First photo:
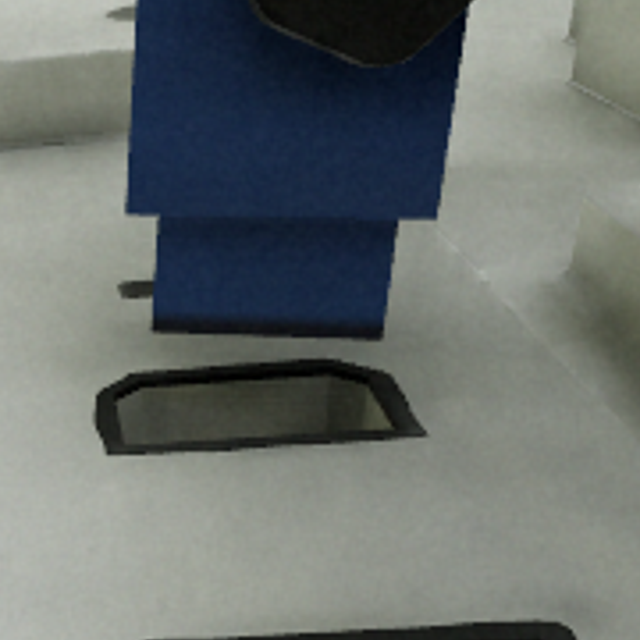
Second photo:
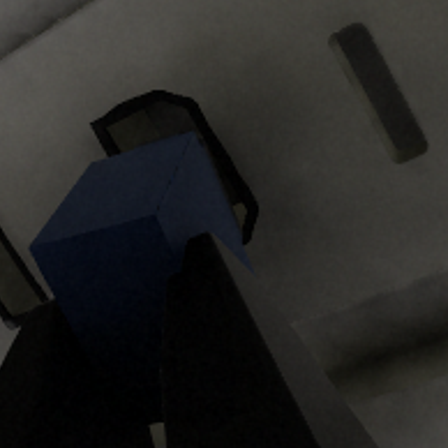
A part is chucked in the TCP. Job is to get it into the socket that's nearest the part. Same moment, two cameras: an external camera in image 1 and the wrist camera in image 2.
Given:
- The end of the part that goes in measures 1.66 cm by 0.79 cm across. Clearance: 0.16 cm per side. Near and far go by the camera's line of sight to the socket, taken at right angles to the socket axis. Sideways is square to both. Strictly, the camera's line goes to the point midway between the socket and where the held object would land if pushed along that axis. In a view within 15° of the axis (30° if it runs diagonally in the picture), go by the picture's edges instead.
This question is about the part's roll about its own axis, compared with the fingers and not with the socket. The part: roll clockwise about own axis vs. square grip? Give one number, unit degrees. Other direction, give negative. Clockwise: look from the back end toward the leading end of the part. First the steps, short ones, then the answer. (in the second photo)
Across its leading end, its midline runs from (163, 205) to (224, 187)
Square in the fingers, that would run from (165, 209) to (222, 183)
So it's rolled about 9° clockwise
=> +9
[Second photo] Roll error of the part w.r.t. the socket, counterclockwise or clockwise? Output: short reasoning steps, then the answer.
Across its leading end, its midline runs from (163, 205) to (224, 187)
Matched to the socket, that would run from (165, 210) to (221, 182)
So it's rolled about 10° clockwise
=> clockwise
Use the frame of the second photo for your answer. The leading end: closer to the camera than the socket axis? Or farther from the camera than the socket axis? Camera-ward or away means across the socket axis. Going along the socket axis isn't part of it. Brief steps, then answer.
The second photo: leading end at (193, 196), socket at (178, 177)
The first photo: leading end at (263, 324), socket at (247, 403)
Let g be the gap along the axis, d the offset away from the second photo's camera, and s the offset to the right in the second photo
s ≈ 2.8 mm
In the second photo it looks 0.7 mm out along the axis: 0.54 g + 0.84 d - 0.02 s = 0.7
In the first photo it looks 6.0 mm out along the axis: 0.91 g - 0.34 d + 0.24 s = 6.0
Solving: g = 5.0 mm, d = -2.3 mm
=> closer
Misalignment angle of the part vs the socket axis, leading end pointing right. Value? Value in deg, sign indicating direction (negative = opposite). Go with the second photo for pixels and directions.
-7
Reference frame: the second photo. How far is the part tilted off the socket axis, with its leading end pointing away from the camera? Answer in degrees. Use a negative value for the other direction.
+6
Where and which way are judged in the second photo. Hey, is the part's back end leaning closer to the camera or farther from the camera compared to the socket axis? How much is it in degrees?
closer, 6°
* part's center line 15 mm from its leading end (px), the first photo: (284, 116)
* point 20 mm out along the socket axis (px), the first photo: (260, 135)
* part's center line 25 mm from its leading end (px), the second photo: (145, 322)
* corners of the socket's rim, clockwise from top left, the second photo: (102, 128), (176, 91), (257, 226), (181, 255)
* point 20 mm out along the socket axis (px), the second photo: (111, 258)
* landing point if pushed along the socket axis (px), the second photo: (206, 179)
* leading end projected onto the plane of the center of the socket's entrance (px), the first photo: (260, 384)
